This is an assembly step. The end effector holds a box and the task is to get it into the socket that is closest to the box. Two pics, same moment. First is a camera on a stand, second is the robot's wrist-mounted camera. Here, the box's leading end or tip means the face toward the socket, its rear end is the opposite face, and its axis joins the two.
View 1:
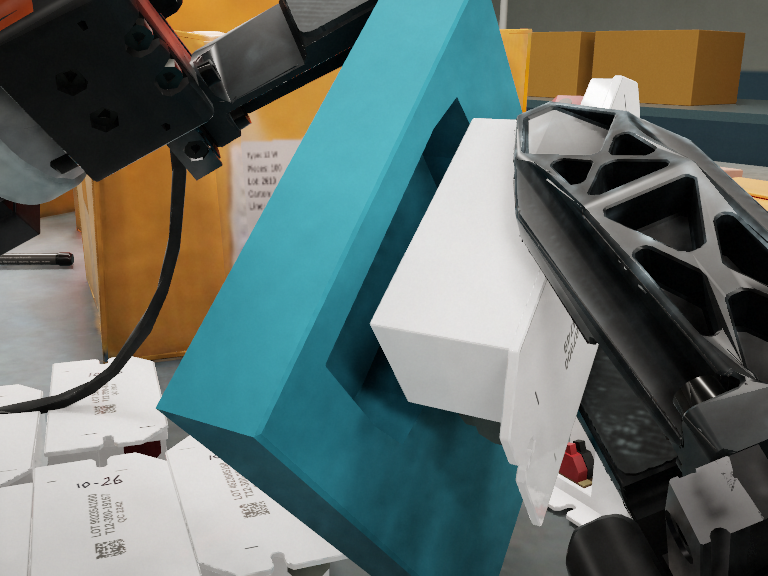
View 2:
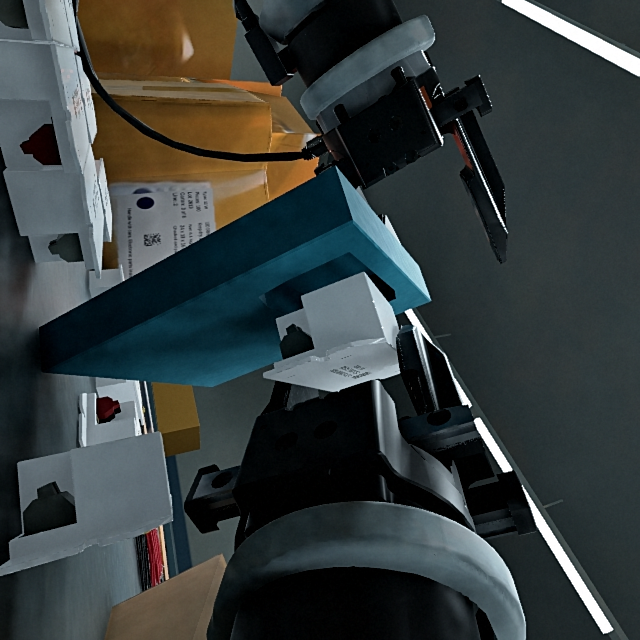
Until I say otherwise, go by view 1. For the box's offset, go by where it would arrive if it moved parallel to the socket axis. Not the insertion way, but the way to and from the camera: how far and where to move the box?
5 mm closer to the camera
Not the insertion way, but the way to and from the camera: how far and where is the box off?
5 mm too far from the camera
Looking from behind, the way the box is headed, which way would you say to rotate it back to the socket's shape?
Counterclockwise.
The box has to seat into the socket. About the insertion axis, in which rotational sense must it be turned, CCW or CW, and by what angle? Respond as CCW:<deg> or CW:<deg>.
CCW:6
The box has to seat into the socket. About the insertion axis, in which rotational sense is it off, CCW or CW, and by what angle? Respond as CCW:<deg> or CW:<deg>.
CW:6
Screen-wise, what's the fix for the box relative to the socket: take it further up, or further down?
Take it further down on the screen.
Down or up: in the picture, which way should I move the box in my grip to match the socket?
down
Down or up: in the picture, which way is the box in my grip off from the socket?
up
